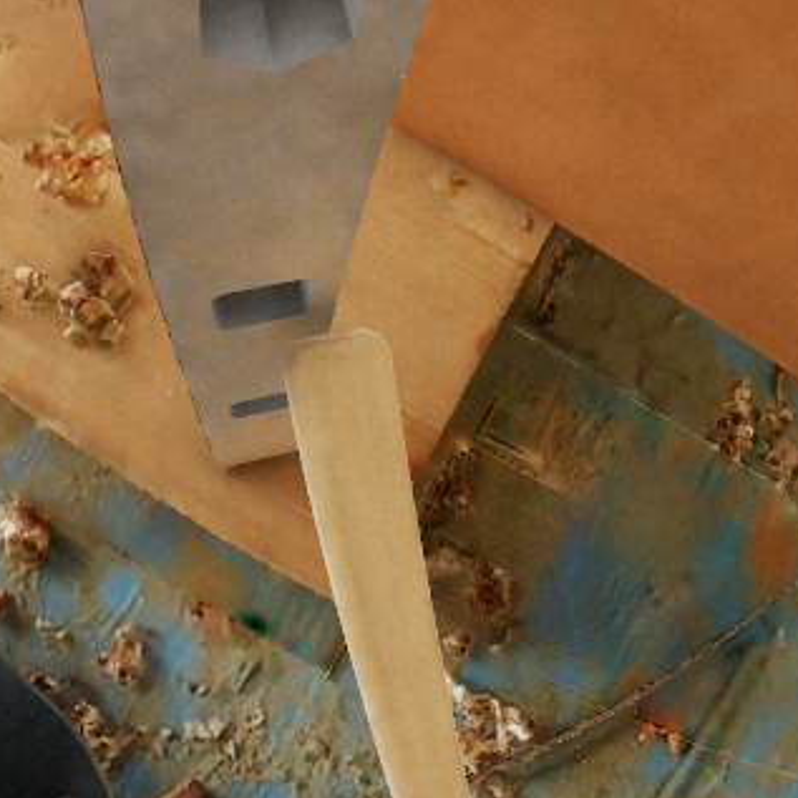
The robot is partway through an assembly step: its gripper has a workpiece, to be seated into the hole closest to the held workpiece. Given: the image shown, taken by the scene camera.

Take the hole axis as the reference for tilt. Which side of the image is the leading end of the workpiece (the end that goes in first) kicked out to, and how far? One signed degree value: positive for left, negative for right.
-3°

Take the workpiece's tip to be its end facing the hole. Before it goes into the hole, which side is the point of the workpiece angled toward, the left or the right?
It's angled toward the right.

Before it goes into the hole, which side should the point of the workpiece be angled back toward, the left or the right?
It should be angled back toward the left.

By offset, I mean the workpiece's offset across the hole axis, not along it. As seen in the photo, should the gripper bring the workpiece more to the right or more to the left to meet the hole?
It should bring it more to the left.

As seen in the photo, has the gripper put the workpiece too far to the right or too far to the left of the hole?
It has put it too far to the right.

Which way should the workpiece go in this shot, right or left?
It should go left.

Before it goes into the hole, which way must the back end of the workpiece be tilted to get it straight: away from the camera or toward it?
The back end must be tilted 28° toward the camera.

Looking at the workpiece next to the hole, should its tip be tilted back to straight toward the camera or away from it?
Its tip should be tilted back away from the camera.
